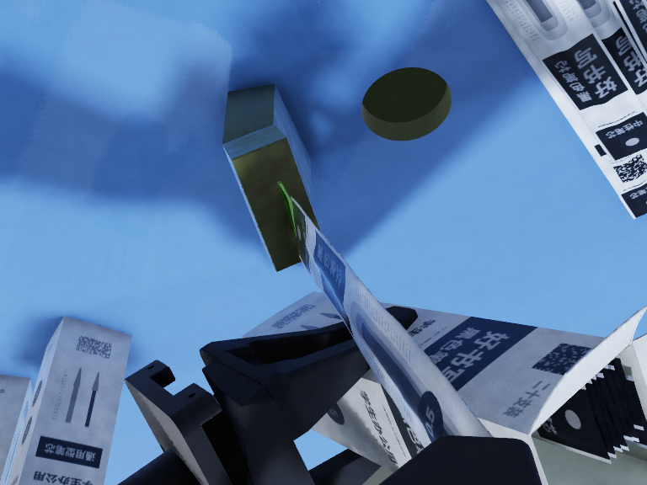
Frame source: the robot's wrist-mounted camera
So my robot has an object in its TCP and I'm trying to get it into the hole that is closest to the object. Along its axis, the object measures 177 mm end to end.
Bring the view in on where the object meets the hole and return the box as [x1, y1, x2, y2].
[260, 120, 510, 370]
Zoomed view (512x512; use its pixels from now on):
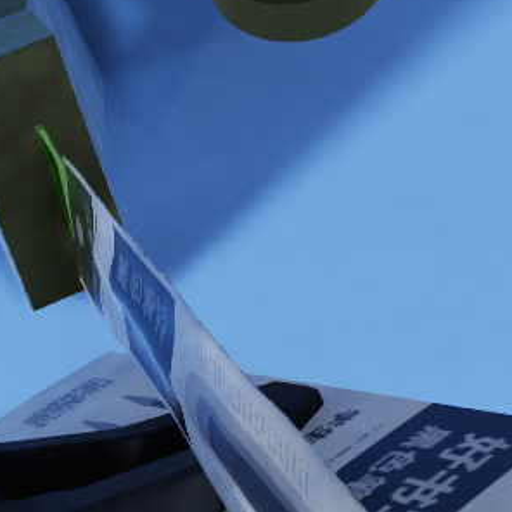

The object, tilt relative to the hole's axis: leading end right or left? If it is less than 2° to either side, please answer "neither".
neither

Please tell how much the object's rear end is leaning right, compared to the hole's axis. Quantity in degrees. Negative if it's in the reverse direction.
-1

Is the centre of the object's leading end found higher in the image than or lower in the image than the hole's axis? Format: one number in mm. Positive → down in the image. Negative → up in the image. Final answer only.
3.4
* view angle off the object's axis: 20°

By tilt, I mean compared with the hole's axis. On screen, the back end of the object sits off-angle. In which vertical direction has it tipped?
Up

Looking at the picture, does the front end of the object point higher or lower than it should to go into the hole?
lower
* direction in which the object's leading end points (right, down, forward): [-0.24, -0.30, 0.92]
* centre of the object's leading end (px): (71, 219)
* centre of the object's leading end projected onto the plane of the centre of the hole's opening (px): (66, 210)
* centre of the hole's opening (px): (68, 193)

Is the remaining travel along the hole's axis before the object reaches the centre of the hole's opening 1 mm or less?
no
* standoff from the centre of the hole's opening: 5.1 mm
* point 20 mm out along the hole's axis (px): (93, 228)
